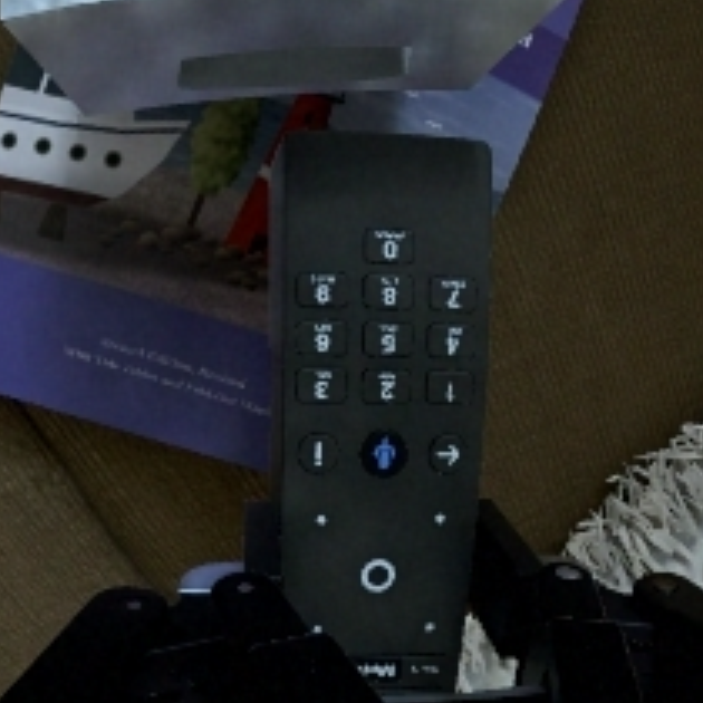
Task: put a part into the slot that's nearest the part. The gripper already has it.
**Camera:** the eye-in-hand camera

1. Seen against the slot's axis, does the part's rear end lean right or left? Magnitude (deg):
Left, 5 deg

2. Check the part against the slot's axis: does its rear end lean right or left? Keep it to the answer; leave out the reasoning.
Left

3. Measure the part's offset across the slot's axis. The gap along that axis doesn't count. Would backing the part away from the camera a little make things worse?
Yes
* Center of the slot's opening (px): (294, 68)
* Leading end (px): (380, 139)
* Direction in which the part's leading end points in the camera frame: [0.00, -0.97, -0.24]
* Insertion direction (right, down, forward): [-0.09, -0.97, -0.22]
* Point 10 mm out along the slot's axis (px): (299, 113)

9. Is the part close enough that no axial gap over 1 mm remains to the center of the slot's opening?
No
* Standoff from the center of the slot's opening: 14.6 mm
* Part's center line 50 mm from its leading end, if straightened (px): (400, 367)
